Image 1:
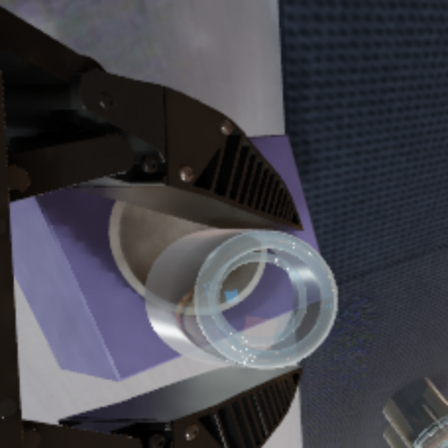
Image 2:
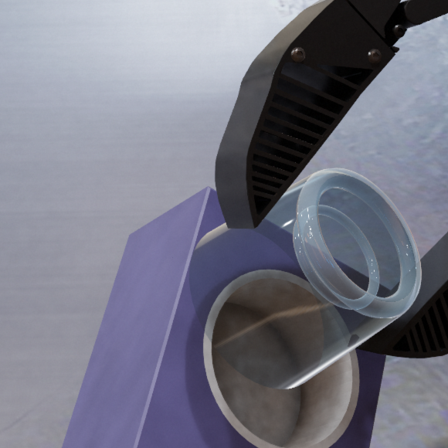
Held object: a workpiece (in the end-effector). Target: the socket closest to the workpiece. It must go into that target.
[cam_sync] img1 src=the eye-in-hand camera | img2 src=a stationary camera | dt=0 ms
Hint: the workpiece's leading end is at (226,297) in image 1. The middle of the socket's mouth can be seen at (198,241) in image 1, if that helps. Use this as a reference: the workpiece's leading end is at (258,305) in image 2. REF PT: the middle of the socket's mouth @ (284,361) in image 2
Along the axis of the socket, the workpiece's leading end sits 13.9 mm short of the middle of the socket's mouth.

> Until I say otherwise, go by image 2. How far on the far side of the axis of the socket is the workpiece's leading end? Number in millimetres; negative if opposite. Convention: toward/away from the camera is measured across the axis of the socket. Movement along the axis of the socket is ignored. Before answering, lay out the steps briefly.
Image 2: leading end at (258,305), socket at (284,361)
Image 1: leading end at (226,297), socket at (198,241)
Let g be the gap along the axis, d the offset away from image 2's camera, and s the offset downward in image 2
s ≈ -17.6 mm
In image 2 it looks -0.9 mm out along the axis: 0.63 g + 0.78 d + 0.03 s = -0.9
In image 1 it looks 5.5 mm out along the axis: 0.47 g - 0.7 d + 0.53 s = 5.5
Solving: g = 14.0 mm, d = -11.8 mm
=> -11.8
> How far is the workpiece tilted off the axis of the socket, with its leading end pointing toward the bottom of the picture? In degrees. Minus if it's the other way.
6
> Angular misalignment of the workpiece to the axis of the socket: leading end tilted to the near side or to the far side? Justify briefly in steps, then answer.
If it were straight, the workpiece would be seen about 39° from end-on
It's seen about 50° from end-on
Its rear end leans 50 - 39 = 11° to the far side, so its leading end points to the near side
=> near side
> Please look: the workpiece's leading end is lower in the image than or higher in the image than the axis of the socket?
higher
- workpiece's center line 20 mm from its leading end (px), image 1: (247,298)
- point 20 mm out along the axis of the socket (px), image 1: (229,239)
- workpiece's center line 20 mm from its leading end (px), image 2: (306,275)
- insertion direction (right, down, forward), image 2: [-0.58, 0.34, 0.74]
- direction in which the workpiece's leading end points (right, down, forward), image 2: [-0.66, 0.47, 0.59]
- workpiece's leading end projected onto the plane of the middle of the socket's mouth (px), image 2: (231,318)
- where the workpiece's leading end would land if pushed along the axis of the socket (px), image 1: (205,296)
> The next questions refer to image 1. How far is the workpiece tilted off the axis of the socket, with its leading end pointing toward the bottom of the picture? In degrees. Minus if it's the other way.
1
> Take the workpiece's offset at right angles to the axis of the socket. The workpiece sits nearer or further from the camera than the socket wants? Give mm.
Further, 0.9 mm.
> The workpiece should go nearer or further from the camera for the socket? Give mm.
Nearer, 0.9 mm.
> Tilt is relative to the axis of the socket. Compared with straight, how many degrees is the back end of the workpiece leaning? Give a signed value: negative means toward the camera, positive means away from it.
-12°
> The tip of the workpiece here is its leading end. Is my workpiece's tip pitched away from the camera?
Yes.
